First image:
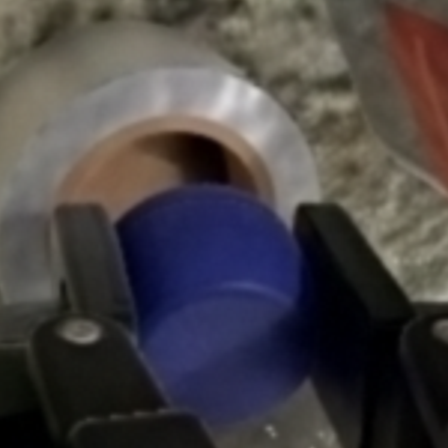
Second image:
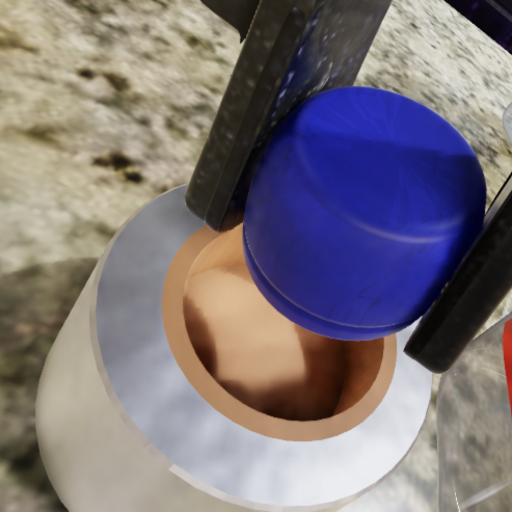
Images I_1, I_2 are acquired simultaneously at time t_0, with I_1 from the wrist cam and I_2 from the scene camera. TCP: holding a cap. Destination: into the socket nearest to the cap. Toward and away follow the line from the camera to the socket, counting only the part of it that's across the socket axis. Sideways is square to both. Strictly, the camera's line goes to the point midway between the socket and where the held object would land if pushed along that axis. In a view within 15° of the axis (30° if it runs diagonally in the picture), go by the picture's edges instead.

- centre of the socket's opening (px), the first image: [162, 230]
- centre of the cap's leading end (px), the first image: [191, 260]
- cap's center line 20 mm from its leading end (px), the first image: [218, 351]
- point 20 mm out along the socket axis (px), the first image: [208, 286]
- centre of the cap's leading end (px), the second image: [344, 252]
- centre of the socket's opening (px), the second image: [294, 312]
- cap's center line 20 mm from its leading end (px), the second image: [389, 165]
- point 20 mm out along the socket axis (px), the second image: [360, 242]
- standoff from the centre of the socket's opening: 14.8 mm
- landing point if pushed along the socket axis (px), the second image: [297, 302]
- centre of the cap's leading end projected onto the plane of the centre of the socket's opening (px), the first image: [159, 220]
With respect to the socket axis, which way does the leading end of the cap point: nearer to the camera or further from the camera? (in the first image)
nearer
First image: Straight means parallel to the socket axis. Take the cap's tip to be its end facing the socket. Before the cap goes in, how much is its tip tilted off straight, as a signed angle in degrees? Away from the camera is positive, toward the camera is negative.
-2.8°
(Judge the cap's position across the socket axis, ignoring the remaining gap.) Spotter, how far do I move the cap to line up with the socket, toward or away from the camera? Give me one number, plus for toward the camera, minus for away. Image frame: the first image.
-1.9 mm
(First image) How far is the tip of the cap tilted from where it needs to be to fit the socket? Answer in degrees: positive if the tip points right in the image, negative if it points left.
+14.7°
